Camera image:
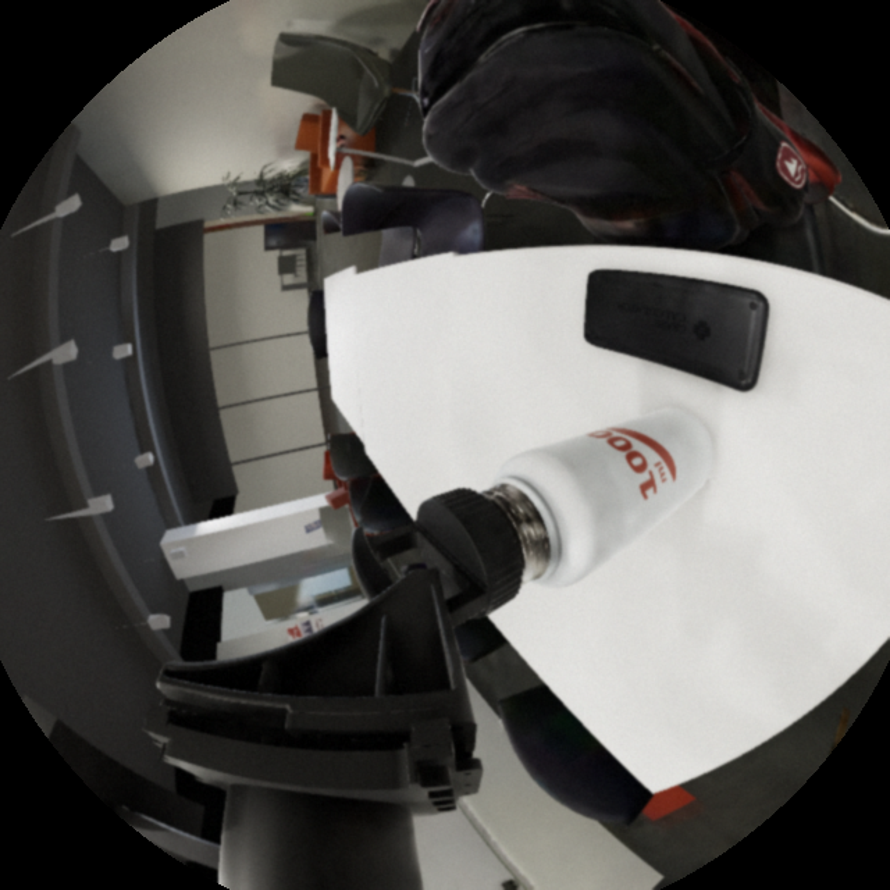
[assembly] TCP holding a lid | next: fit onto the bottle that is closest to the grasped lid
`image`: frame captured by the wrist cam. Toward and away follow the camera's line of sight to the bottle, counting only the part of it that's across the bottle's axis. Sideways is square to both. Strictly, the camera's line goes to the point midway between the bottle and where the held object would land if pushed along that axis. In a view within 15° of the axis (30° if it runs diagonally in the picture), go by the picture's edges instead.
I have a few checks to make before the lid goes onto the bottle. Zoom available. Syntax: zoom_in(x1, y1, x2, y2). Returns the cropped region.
zoom_in(340, 400, 580, 640)
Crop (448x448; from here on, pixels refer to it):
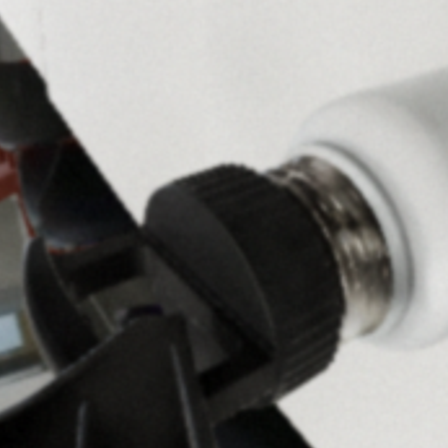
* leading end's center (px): (262, 273)
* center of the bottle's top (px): (285, 265)
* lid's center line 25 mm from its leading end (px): (190, 307)
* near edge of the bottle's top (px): (333, 244)
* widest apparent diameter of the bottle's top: 187 px
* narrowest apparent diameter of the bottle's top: 91 px
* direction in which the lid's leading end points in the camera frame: [0.84, -0.24, 0.49]
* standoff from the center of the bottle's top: 10.7 mm
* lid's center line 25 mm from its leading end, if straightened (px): (186, 303)
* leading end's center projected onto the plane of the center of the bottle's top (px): (292, 260)
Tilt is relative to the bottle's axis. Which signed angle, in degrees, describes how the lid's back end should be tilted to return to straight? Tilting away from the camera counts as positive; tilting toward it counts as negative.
+3°
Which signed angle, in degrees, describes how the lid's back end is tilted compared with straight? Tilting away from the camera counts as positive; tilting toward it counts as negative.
-3°
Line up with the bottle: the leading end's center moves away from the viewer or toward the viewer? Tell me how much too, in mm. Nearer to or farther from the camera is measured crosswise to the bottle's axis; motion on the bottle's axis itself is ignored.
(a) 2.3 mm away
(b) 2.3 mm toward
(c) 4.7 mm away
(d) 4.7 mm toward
c
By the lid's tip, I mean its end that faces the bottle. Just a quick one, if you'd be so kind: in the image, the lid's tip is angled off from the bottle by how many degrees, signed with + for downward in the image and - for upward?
-3°
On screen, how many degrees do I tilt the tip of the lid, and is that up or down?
3°, down
